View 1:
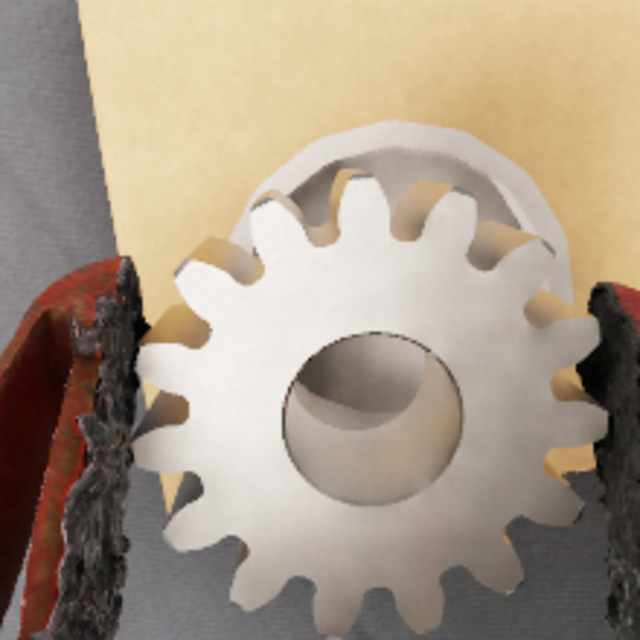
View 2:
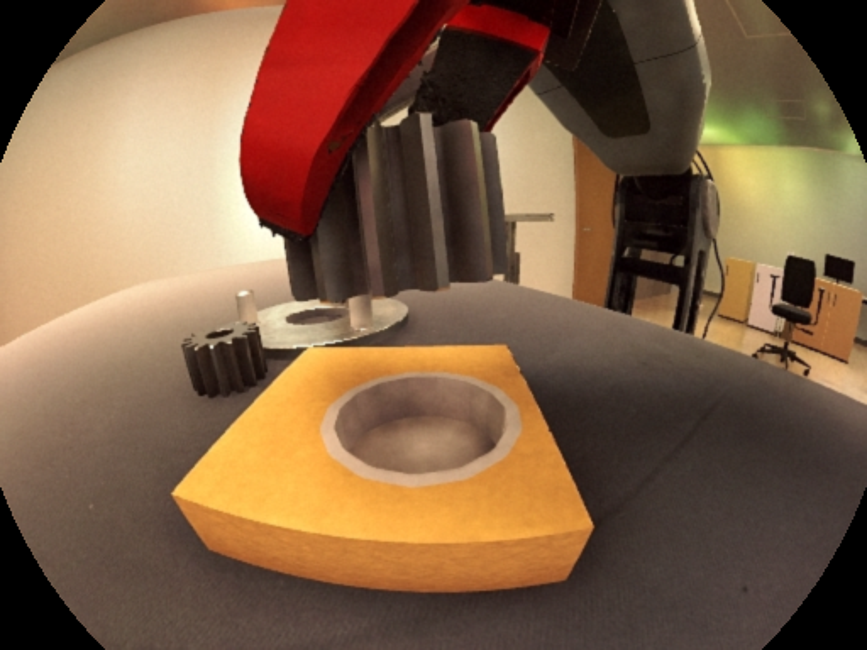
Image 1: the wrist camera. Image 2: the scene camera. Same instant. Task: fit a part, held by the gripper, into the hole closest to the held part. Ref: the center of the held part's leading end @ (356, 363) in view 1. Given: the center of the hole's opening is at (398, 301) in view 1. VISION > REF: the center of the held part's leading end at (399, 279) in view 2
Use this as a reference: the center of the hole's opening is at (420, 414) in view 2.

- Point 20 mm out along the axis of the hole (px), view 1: (410, 336)
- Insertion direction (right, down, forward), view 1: [0.07, -0.01, 1.00]
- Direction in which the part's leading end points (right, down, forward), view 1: [0.05, 0.07, 1.00]
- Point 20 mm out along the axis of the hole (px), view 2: (416, 341)
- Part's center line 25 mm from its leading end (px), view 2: (386, 155)
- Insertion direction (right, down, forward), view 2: [0.03, 0.95, 0.30]
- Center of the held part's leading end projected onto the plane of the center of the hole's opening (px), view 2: (409, 430)
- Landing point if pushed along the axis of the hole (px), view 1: (346, 294)

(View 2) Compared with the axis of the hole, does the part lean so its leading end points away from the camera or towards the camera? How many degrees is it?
Towards, 2°

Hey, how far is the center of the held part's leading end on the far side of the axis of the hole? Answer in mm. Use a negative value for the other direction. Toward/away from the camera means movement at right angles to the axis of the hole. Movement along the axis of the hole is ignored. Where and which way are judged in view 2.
-6.8

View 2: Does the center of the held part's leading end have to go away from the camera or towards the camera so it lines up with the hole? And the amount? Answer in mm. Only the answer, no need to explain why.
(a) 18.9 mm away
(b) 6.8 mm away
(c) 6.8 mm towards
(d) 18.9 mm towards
b

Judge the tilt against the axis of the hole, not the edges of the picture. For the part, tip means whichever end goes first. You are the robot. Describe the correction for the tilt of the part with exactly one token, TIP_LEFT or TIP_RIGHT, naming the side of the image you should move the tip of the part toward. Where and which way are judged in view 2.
TIP_LEFT

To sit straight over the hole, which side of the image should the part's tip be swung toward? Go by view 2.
Left

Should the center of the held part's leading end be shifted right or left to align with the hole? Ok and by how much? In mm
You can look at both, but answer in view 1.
Right, 7.3 mm

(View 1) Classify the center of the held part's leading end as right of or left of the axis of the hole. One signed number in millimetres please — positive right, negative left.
-7.3
